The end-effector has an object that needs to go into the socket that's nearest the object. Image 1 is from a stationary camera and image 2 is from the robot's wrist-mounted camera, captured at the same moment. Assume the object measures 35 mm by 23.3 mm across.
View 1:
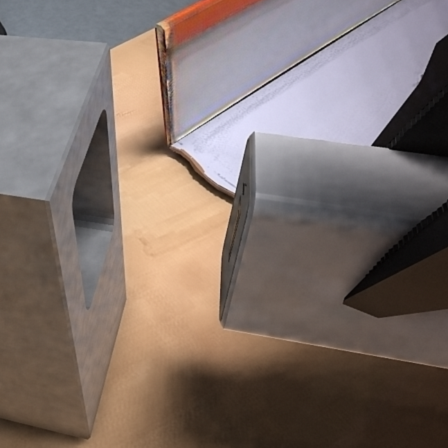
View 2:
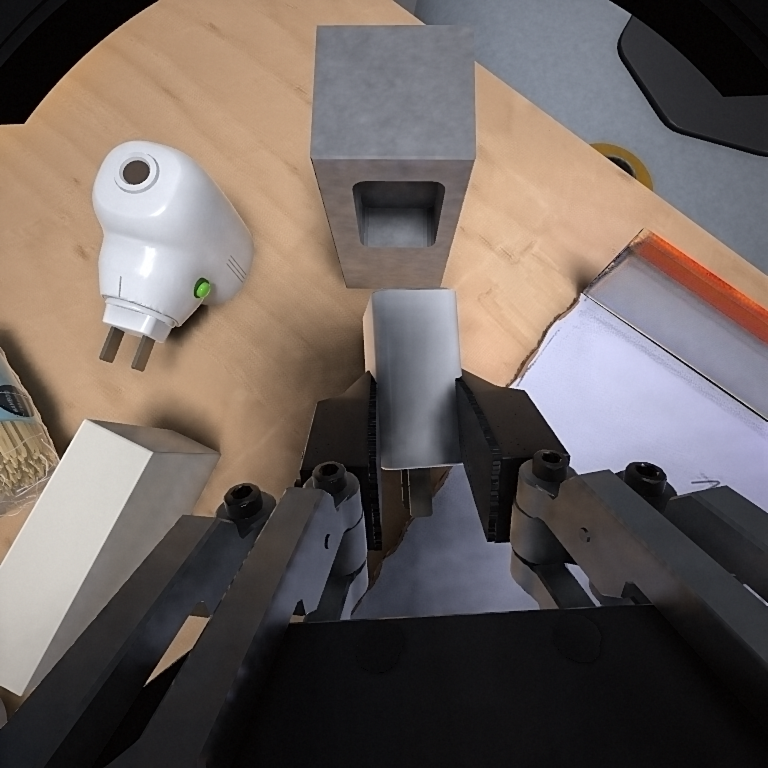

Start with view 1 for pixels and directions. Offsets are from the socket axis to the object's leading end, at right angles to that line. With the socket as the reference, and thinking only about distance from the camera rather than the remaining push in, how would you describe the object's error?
Further from the camera than the target
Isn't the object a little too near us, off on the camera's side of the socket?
No
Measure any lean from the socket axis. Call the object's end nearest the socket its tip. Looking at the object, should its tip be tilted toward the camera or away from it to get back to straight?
away
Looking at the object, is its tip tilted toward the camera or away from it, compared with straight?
toward
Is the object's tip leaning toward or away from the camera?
It's leaning toward the camera.
